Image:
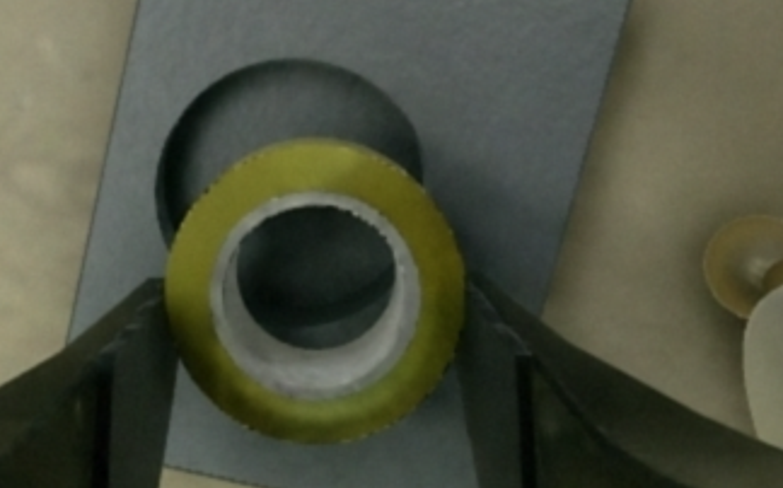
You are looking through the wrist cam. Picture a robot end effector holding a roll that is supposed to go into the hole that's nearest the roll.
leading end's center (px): [315, 270]
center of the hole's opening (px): [292, 196]
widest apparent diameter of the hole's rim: 276 px
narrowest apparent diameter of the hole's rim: 268 px
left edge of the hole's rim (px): [154, 198]
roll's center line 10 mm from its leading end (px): [315, 284]
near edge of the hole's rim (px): [290, 58]
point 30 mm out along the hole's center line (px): [291, 244]
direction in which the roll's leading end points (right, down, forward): [0.03, -0.02, 1.00]
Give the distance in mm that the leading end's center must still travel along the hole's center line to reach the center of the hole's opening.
Hard to tell from nearly end-on: probably 5 to 22 mm. A look from the side would help.
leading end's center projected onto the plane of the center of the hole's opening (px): [314, 251]
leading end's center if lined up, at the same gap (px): [292, 211]
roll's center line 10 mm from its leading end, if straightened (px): [316, 291]
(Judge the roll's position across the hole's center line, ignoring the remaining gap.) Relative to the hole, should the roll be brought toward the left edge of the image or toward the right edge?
It should be brought toward the left edge.
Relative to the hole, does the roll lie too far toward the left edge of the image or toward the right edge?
It lies too far toward the right edge.
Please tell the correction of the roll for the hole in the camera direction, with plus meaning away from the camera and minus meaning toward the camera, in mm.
-11.2 mm
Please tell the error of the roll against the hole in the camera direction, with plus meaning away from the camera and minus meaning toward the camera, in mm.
+11.2 mm
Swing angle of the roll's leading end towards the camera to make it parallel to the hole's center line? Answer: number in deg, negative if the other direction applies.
6
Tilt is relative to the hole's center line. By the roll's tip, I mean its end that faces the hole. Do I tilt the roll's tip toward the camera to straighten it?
Yes.
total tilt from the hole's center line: 6 degrees
